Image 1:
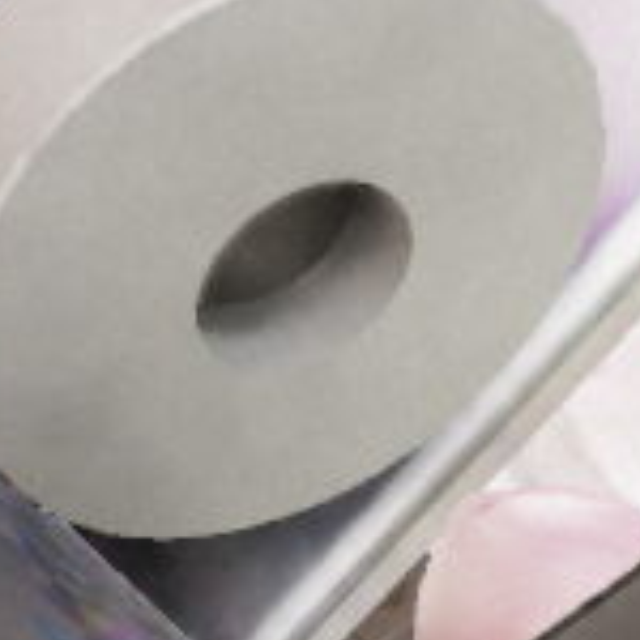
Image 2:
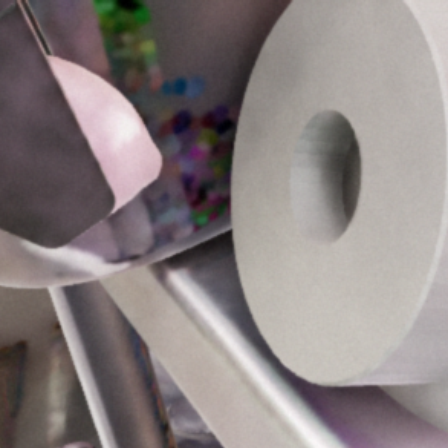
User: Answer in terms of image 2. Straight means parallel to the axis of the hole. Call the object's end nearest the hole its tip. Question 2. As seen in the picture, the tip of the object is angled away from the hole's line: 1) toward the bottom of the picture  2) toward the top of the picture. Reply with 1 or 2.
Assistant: 1

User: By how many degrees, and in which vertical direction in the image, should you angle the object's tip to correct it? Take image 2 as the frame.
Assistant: 7° up

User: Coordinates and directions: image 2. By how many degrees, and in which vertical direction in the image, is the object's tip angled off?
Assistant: 7° down

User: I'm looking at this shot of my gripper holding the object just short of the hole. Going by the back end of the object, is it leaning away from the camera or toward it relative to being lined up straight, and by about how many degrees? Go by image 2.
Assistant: Toward the camera, 3°
